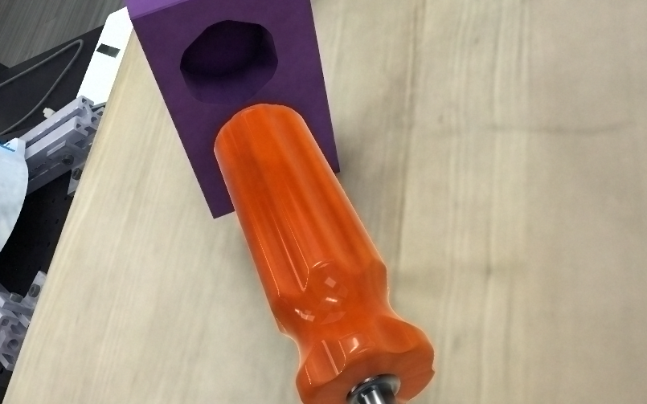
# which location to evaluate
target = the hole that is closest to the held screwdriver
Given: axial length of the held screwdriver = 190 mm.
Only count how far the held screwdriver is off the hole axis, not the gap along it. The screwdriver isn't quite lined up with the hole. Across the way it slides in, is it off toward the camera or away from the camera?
away

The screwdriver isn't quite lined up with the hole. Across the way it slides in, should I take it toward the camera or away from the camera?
toward
